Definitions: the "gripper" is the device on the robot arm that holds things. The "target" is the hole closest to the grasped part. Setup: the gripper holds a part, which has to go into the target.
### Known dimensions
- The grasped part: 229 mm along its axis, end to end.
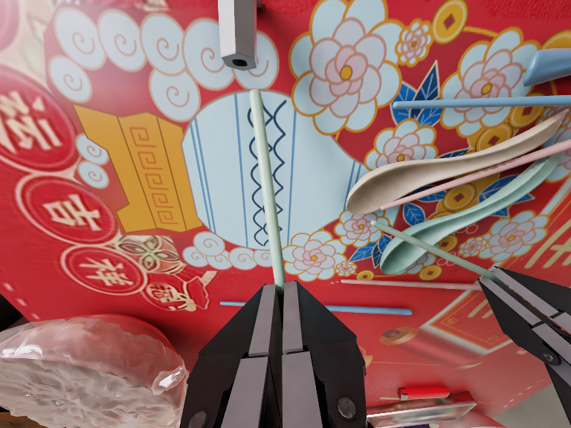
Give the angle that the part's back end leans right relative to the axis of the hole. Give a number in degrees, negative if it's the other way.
6
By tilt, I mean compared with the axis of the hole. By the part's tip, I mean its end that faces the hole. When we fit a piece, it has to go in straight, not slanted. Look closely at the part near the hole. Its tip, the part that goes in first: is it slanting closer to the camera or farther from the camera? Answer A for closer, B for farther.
B
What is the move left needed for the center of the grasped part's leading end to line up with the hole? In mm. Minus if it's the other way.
7.1
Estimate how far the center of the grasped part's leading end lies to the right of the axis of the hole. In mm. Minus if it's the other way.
7.1
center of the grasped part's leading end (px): (254, 91)
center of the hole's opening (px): (239, 62)
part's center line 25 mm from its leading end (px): (261, 139)
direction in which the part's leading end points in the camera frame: [-0.13, -0.99, 0.02]
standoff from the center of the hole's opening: 11.5 mm
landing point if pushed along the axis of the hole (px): (254, 64)
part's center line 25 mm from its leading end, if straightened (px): (255, 143)
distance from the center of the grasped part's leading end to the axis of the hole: 7.2 mm
